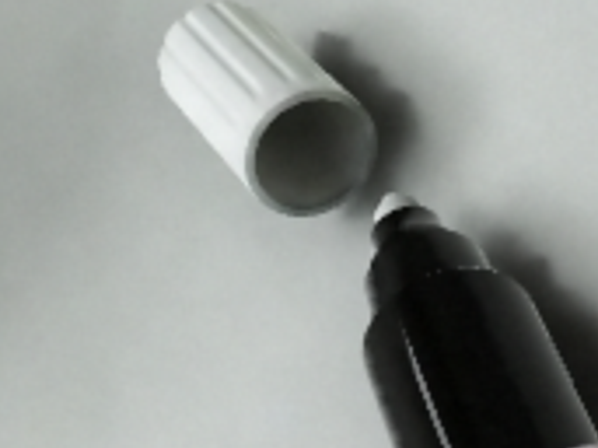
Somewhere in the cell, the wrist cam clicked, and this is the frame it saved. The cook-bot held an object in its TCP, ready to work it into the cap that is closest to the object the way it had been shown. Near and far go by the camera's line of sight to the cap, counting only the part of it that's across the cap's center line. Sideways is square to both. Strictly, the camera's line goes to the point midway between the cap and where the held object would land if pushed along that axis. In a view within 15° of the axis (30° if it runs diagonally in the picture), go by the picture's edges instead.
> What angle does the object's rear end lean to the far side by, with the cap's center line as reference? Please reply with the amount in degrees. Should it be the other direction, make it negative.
1.8
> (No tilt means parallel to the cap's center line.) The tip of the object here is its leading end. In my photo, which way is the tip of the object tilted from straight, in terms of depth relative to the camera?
Toward the camera
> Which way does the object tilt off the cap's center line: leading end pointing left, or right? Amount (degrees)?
Right, 13.0°
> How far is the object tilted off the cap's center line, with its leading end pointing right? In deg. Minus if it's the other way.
13.0
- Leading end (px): (391, 198)
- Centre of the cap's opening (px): (312, 155)
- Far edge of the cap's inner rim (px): (349, 191)
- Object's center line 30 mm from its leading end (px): (478, 403)
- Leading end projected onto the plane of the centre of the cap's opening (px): (334, 141)
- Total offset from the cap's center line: 2.4 mm
